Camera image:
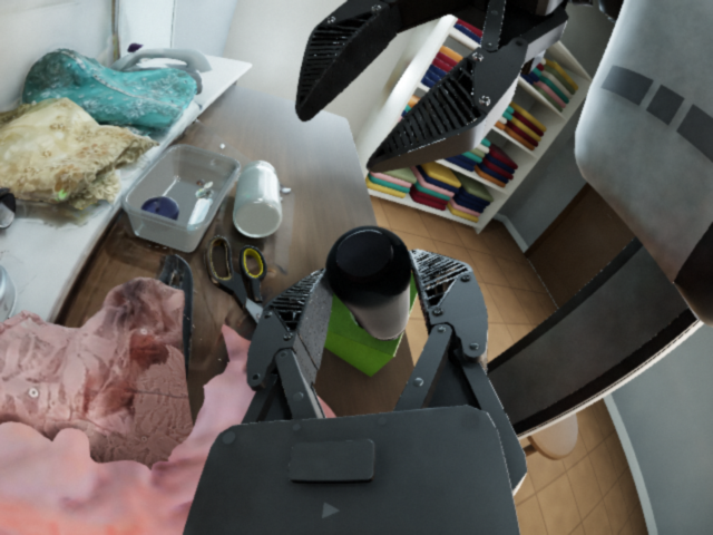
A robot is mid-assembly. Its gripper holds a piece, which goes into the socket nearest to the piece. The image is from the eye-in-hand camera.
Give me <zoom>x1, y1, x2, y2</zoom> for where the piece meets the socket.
<zoom>310, 260, 470, 420</zoom>
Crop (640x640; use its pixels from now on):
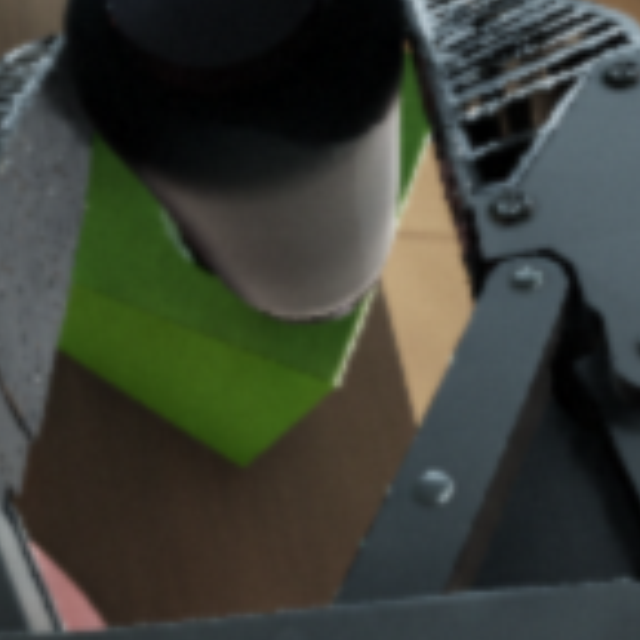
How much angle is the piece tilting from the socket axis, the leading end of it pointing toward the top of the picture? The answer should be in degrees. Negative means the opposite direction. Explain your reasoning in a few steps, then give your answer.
Leading end at (306, 246)
50 mm back along its center line: (282, 174)
If it were straight, that would be at (295, 217)
The difference has a component of 43.8 px toward the top of the picture
At about 5.24 px/mm, that's 43.8 / 5.24 = 8.4 mm
Its rear end leans asin(8.4 / 50) = 10° that way, so its leading end points toward the bottom of the picture
So: -10
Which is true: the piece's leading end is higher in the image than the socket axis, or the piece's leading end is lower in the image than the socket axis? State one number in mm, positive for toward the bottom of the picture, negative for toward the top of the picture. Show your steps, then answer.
Leading end at (306, 246), socket at (249, 189)
Gap along the axis ≈ 5.0 mm
Pushed straight in, it lands at (307, 248)
Its miss has a component of 60.6 px toward the bottom of the picture
Scale that way ≈ 4.27 px/mm
Offset = 60.6 / 4.27 = 14.2 mm
So: 14.2
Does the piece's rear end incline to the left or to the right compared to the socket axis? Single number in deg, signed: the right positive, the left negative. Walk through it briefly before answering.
Leading end at (306, 246)
50 mm back along its center line: (282, 174)
If it were straight, that would be at (295, 217)
The difference has a component of 12.0 px to the left
At about 5.3 px/mm, that's 12.0 / 5.3 = 2.3 mm
Its rear end leans asin(2.3 / 50) = 3° that way, so its leading end points to the right
So: -3
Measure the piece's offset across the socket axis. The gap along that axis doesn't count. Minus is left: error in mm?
13.3 mm
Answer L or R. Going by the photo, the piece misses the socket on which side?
R
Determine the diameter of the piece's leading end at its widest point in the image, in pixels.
164 px
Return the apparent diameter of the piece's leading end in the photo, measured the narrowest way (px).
155 px
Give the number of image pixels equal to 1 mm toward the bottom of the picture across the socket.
4.2
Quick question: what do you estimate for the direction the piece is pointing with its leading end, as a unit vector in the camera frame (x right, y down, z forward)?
[0.18, 0.43, 0.88]
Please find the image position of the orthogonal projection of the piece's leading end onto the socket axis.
(247, 185)
